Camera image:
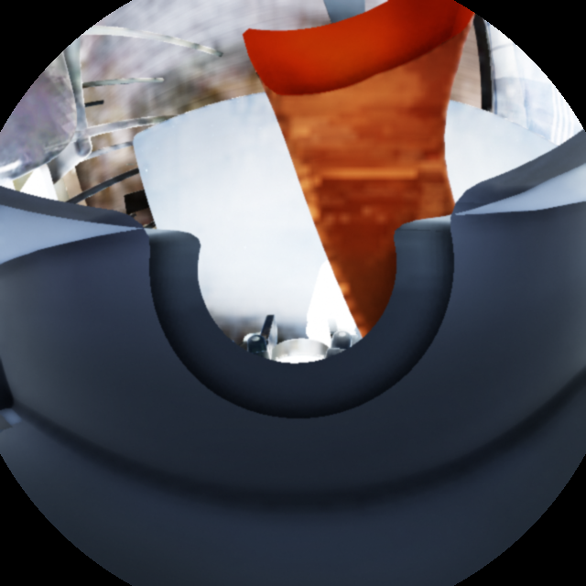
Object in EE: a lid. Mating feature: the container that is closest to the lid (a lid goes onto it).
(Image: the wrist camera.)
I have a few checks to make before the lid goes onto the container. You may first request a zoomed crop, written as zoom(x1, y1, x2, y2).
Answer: zoom(240, 270, 390, 420)
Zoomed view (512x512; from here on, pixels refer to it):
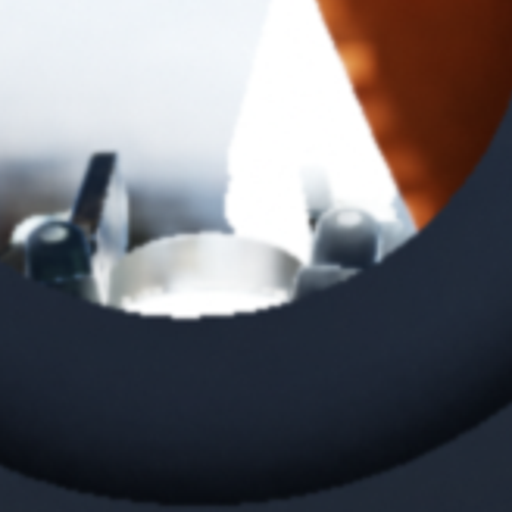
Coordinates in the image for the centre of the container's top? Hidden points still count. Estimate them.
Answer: [305, 217]
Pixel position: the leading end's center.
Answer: [208, 288]
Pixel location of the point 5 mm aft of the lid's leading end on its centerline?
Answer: [208, 308]
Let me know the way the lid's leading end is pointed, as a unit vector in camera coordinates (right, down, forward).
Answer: [0.01, -0.71, 0.70]
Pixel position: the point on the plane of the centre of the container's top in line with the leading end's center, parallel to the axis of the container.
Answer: [233, 200]
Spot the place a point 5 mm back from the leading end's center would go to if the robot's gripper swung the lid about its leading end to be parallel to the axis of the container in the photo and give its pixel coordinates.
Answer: [202, 307]
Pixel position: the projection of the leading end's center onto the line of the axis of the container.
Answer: [287, 307]
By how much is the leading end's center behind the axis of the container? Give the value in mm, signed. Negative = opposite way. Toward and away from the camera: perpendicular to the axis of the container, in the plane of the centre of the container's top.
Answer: -0.2
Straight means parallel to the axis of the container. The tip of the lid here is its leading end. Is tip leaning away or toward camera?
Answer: toward
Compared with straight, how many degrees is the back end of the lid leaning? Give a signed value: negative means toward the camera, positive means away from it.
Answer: +4°
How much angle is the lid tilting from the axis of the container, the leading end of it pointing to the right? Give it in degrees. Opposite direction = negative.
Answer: -14
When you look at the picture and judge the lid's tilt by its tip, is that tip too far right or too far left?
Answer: The tip is too far left.
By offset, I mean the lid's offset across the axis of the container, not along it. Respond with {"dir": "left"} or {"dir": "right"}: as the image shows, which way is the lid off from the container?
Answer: {"dir": "left"}
